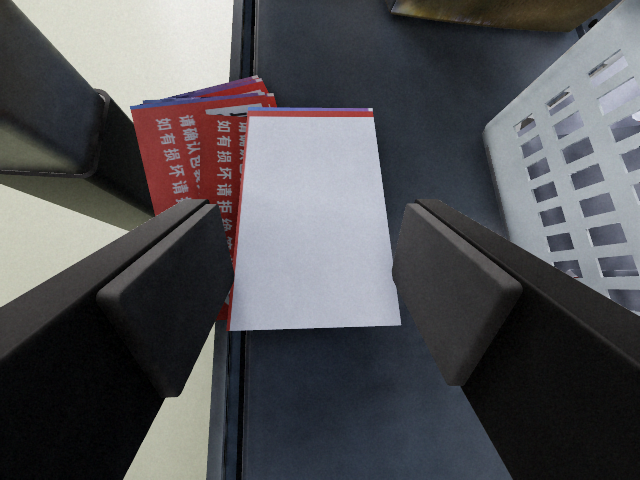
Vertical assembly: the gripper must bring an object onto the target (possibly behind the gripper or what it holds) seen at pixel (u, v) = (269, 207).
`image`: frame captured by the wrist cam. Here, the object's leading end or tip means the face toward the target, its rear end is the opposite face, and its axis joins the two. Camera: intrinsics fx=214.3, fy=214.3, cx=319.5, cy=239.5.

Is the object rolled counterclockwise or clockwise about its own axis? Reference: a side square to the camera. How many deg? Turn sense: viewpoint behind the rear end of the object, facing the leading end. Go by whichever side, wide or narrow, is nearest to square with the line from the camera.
1° counterclockwise

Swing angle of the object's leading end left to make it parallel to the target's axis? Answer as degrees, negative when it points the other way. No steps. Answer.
+10

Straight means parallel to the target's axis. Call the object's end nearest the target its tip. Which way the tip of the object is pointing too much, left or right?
It points too much to the right.

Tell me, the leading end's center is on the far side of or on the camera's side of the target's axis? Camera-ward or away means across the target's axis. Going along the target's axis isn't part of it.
far side

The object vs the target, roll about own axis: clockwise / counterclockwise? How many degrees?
4° clockwise

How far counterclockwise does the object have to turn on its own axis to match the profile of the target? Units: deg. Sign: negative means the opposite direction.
+4

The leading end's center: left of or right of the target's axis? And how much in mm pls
16.1 mm right

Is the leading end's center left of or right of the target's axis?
right

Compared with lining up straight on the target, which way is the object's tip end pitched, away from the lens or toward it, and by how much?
Toward the lens, 5°

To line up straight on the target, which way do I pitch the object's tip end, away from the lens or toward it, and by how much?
Away from the lens, 5°
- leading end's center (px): (312, 199)
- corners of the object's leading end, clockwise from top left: (248, 107), (372, 108), (401, 325), (226, 330)
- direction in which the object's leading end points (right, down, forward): [-0.03, 0.31, 0.95]
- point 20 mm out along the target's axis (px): (267, 186)
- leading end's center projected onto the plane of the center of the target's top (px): (308, 209)
